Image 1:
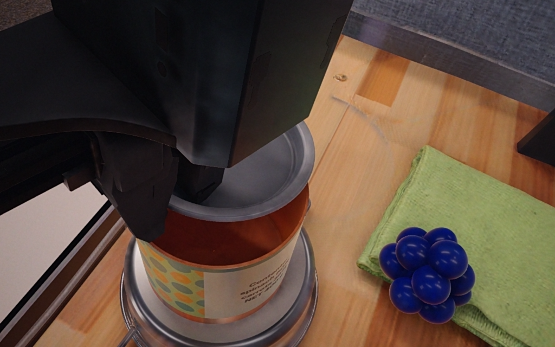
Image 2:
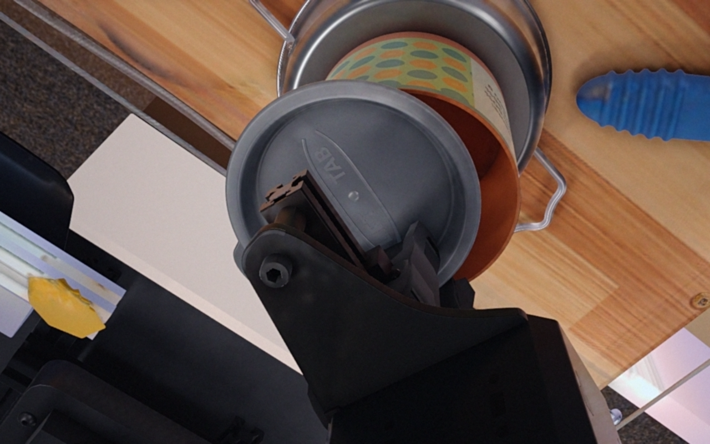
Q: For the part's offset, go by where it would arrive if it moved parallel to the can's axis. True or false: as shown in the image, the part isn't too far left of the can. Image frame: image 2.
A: False
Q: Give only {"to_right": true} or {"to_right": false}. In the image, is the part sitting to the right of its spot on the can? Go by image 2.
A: {"to_right": false}
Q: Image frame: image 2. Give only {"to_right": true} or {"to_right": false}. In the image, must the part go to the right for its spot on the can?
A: {"to_right": true}
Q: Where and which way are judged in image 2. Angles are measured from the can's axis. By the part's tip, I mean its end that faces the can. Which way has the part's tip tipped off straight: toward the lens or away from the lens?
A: Away from the lens, by 1.9°.
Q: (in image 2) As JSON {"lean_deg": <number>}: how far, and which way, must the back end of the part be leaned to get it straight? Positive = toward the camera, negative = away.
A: {"lean_deg": -1.9}
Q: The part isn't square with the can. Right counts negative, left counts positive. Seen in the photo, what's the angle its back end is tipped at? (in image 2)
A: 3.0°
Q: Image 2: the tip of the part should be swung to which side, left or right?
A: left
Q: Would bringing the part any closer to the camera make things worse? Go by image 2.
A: Yes
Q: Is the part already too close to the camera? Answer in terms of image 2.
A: Yes
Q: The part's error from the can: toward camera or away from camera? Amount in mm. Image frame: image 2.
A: Toward camera, 1.4 mm.
